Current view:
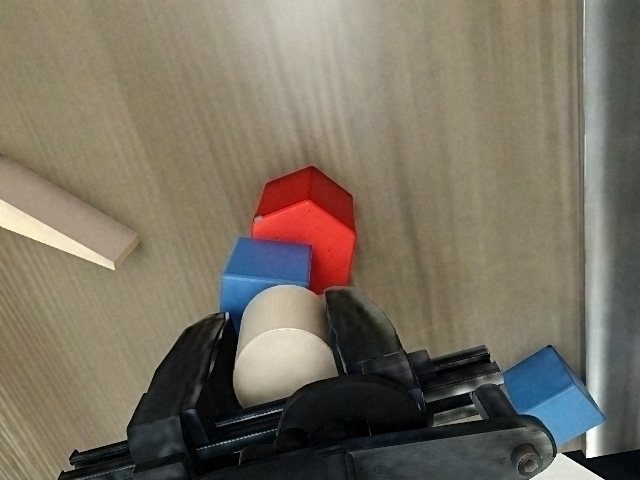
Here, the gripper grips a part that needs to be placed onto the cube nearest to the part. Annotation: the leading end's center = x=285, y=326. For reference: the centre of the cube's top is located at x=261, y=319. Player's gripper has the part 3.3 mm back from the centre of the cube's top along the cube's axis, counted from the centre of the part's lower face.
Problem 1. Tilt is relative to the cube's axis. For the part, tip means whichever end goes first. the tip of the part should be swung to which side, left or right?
right

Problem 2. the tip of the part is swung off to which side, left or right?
left

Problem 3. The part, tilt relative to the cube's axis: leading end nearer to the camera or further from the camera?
Further

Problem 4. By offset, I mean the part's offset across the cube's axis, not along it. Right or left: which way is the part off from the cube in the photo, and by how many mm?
Right, 8.3 mm

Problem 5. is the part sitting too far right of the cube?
yes

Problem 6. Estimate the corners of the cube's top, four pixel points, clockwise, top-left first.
x=220, y=273, x=309, y=284, x=298, y=361, x=216, y=351

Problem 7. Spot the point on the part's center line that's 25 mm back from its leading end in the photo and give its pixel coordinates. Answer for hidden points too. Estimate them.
x=285, y=371

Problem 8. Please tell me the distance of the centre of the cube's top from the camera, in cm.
16.3 cm

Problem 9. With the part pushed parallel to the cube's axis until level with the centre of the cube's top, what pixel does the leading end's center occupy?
x=286, y=321

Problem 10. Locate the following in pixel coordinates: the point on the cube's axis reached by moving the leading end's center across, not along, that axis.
x=259, y=325

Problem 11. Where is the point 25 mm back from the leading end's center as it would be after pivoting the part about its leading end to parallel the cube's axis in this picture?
x=277, y=380

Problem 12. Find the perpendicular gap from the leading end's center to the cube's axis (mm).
8.4 mm
